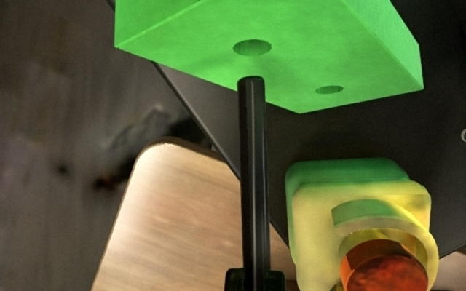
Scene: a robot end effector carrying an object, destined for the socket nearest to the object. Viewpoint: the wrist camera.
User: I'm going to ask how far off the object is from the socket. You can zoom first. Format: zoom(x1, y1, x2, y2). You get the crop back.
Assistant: zoom(140, 30, 320, 210)
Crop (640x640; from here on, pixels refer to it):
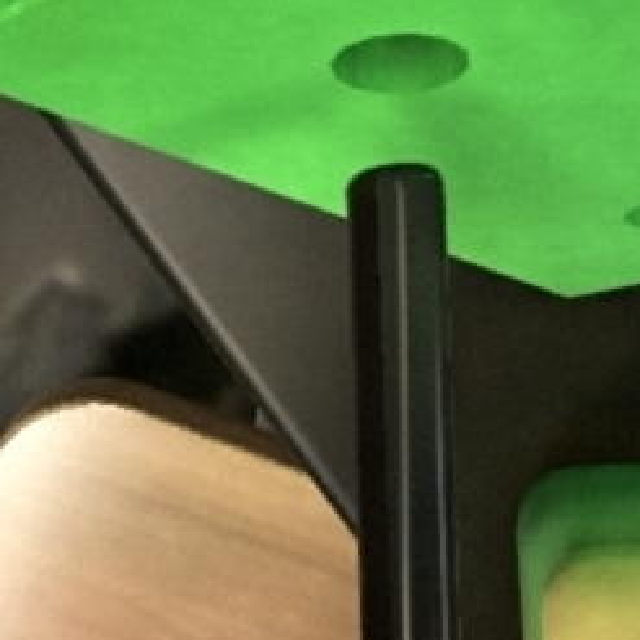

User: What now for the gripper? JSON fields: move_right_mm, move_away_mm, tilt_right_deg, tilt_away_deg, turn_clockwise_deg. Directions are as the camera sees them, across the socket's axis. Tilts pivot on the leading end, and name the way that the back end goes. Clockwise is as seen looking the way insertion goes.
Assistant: {"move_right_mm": 0.8, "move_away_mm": -2.9, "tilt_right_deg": 0, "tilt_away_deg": -9, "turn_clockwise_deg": 0}

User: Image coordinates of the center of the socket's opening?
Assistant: (400, 65)

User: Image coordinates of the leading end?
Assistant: (395, 167)

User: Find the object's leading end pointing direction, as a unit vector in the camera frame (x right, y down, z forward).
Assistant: [-0.04, -1.00, -0.01]

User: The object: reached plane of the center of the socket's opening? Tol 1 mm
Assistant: No

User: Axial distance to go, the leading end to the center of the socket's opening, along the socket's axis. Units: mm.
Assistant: 9 mm

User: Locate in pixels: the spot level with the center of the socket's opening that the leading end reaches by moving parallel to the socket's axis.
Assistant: (392, 78)

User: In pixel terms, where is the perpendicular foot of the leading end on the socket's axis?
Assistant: (403, 156)

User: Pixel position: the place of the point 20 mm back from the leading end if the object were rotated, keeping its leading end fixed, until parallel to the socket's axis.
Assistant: (402, 368)
